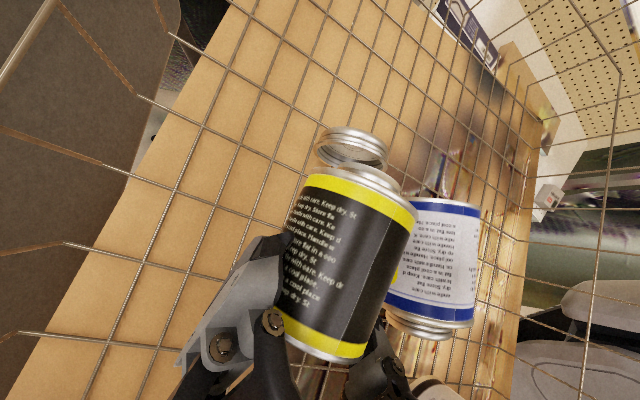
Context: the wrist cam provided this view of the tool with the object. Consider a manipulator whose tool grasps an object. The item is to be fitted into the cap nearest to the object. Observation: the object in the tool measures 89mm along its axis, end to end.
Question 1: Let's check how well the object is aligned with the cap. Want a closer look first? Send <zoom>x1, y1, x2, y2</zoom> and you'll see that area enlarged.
<zoom>280, 130, 550, 400</zoom>
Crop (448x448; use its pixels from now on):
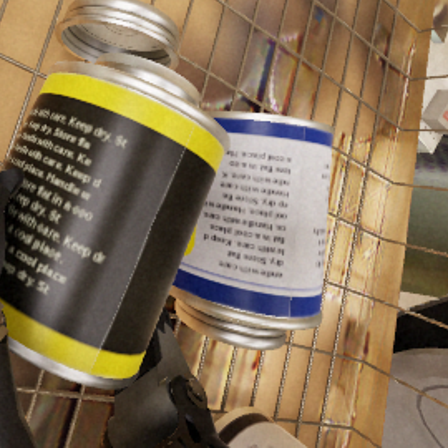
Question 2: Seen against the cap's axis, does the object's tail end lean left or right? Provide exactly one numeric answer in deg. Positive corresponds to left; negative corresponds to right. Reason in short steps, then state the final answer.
Leading end at [146, 81]
50 mm back along its center line: [89, 207]
If it were straight, that would be at [109, 215]
The difference has a component of 21.5 px left
At about 2.92 px/mm, that's 21.5 / 2.92 = 7.4 mm
Its tail end leans asin(7.4 / 50) = 9° that way, so its leading end points right
Answer: 9
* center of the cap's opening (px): [114, 51]
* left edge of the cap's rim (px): [60, 37]
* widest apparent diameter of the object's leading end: 110 px
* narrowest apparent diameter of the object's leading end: 37 px
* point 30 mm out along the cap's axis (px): [93, 124]
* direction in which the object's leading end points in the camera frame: [0.43, -0.89, 0.16]
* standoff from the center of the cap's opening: 9.7 mm
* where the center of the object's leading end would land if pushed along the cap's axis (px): [153, 57]
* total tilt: 9°
